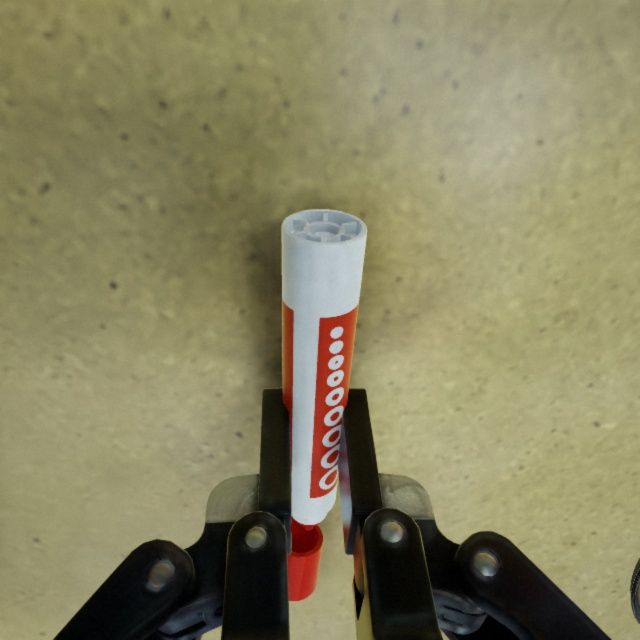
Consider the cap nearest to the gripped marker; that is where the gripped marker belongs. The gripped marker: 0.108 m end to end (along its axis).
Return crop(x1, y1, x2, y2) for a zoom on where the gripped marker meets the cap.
crop(200, 420, 380, 600)
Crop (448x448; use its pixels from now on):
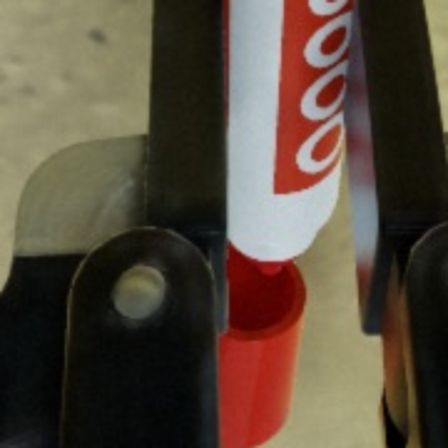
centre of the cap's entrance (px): [247, 288]
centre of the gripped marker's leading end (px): [268, 264]
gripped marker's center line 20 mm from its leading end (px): [273, 169]
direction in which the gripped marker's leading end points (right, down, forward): [-0.05, 0.82, 0.57]
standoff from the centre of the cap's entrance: 8.6 mm
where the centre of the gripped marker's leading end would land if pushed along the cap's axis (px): [261, 306]
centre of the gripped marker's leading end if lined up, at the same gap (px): [254, 245]
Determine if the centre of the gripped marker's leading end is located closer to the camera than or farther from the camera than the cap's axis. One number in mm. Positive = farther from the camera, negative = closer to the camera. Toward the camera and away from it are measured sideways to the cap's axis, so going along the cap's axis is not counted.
-2.5
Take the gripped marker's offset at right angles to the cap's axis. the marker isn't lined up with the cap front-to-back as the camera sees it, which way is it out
forward, toward the camera
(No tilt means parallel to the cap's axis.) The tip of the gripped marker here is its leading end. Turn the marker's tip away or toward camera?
toward
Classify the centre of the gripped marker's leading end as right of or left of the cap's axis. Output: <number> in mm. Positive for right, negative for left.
2.3
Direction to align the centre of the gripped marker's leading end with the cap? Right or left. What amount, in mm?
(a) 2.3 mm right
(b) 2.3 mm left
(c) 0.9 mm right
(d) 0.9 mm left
b
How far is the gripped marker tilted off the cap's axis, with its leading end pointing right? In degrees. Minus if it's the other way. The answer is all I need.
4
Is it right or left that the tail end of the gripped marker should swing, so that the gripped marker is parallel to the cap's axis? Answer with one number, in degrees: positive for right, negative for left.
4
